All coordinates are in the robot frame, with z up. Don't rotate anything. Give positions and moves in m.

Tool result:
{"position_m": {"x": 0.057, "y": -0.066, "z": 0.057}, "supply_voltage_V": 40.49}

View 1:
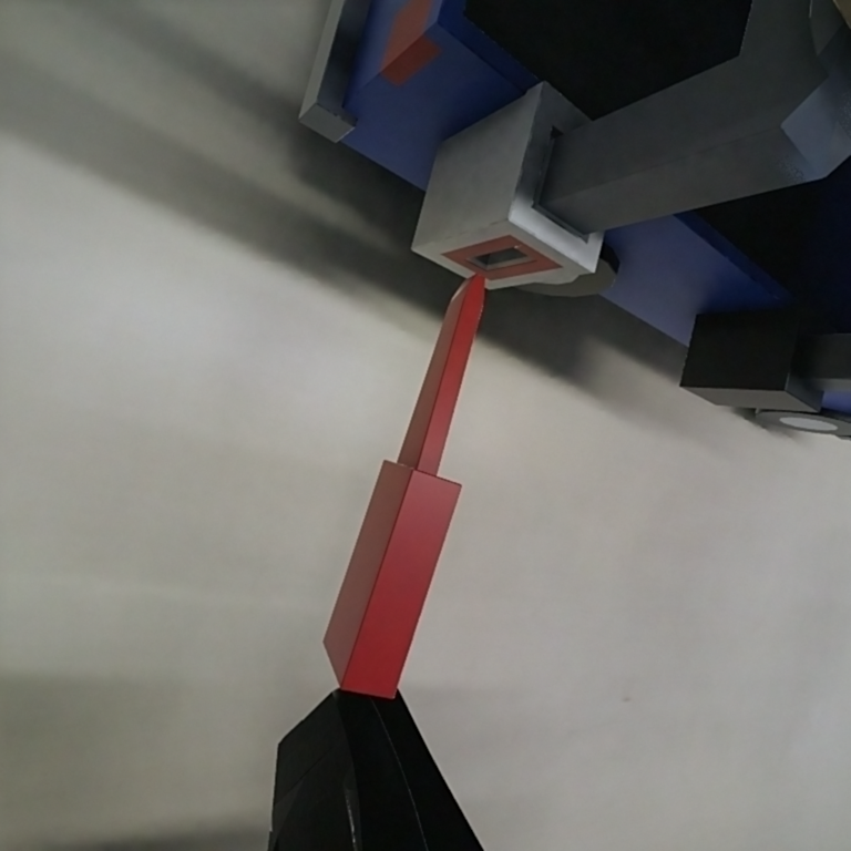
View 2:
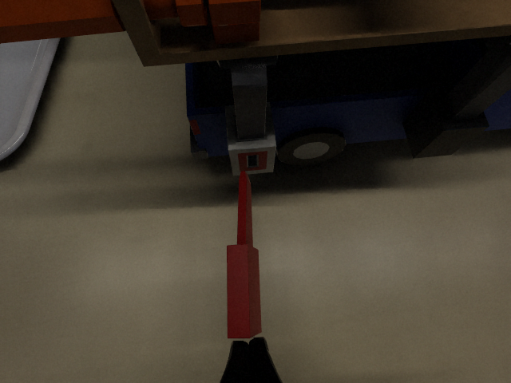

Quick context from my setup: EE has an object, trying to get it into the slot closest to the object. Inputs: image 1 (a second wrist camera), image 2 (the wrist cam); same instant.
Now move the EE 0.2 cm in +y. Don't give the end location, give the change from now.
{"x": 0.000, "y": 0.002, "z": 0.000}
